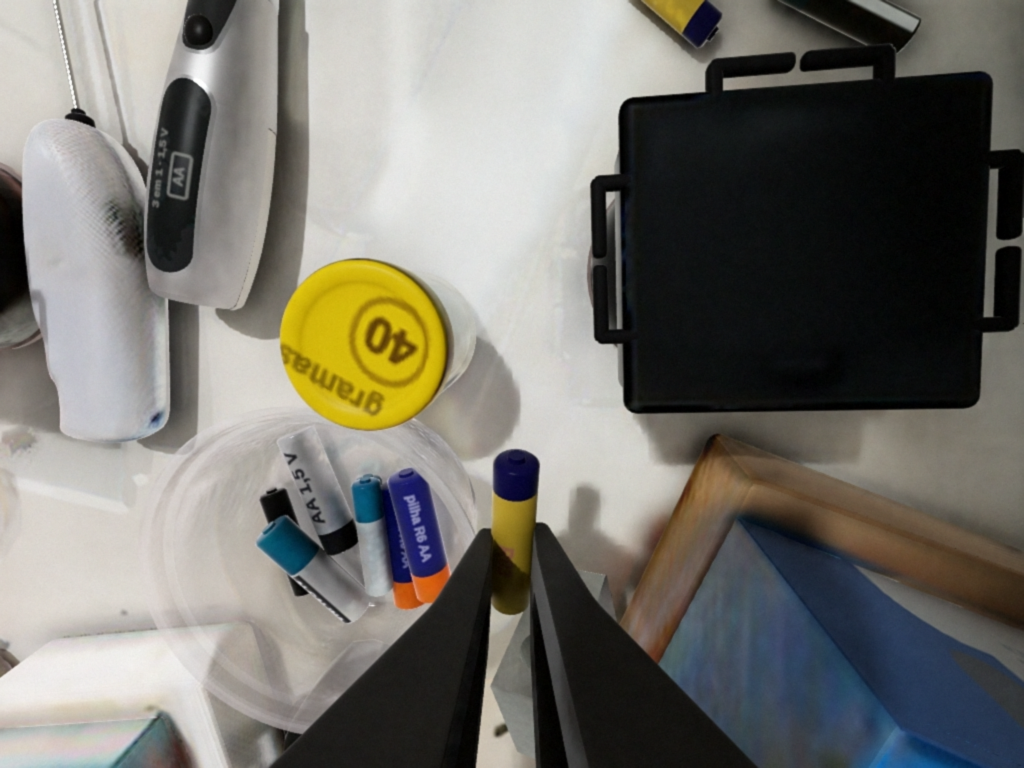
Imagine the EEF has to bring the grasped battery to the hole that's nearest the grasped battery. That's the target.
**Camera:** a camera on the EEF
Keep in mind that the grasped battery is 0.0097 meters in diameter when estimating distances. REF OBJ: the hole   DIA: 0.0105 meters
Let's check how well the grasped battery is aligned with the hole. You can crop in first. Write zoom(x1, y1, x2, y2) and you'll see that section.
zoom(400, 450, 680, 730)
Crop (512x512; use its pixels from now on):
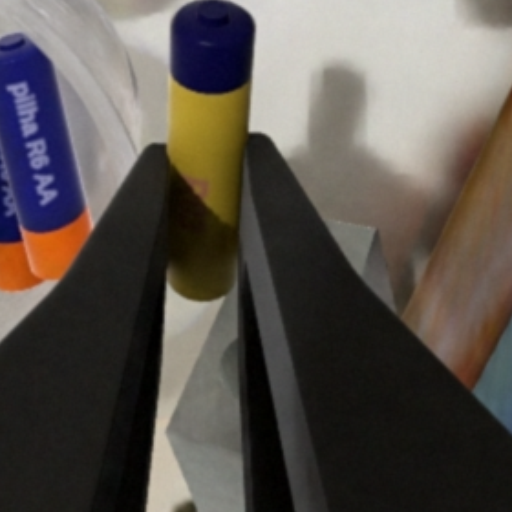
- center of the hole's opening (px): (255, 365)
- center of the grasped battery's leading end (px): (201, 273)
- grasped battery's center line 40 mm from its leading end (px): (212, 24)
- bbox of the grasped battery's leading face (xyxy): [164, 243, 238, 305]
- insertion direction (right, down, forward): [0.23, 0.88, 0.42]
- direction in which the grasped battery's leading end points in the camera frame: [-0.03, 0.90, 0.43]
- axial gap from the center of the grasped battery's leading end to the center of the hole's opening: 19.9 mm
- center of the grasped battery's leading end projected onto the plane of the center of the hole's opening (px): (234, 368)
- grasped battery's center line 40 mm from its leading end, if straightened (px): (119, 32)

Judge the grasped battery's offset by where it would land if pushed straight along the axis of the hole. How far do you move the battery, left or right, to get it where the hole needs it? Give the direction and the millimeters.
3.0 mm right

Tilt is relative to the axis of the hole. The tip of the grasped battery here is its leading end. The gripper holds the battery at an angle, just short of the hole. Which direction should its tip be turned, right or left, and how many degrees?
Right, 15 degrees

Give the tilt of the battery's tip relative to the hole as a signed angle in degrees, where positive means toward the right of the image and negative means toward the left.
-15°
